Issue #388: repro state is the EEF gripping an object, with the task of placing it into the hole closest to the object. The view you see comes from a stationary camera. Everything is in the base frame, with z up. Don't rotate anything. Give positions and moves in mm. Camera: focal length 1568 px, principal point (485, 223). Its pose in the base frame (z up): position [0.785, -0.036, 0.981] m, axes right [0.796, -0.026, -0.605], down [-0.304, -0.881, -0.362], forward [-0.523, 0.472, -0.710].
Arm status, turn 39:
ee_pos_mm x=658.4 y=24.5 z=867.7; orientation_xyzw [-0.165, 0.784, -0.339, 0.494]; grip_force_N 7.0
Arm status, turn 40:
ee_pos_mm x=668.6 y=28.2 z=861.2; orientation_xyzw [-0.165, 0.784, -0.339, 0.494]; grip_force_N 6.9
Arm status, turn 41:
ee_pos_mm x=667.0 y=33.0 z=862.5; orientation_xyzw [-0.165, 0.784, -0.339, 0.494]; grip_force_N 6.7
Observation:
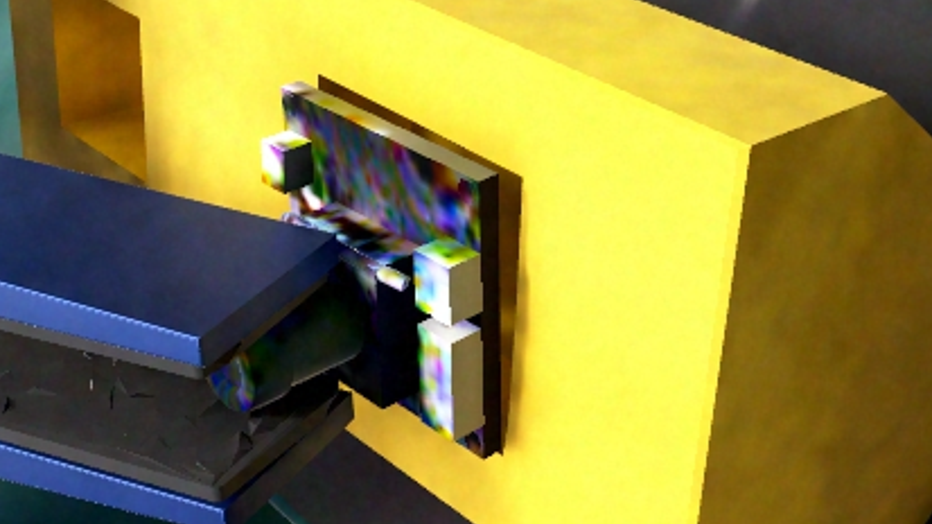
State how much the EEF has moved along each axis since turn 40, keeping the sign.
x=-1.6 y=4.8 z=1.3
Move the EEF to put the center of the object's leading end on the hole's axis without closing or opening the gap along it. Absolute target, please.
x=666.8 y=32.6 z=862.2
